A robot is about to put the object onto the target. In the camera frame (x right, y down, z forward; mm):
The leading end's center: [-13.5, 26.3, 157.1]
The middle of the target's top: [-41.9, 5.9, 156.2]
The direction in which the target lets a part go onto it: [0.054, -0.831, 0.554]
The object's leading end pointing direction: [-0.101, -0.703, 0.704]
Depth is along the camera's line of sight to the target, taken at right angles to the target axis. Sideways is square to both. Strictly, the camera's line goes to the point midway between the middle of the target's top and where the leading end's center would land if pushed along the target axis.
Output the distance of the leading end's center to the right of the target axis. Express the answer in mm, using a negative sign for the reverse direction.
31

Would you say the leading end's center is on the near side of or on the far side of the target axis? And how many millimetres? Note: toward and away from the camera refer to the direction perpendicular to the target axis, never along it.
far side, 5 mm

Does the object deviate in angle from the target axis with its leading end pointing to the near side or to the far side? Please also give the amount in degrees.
far side, 13°

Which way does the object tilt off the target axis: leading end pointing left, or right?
left
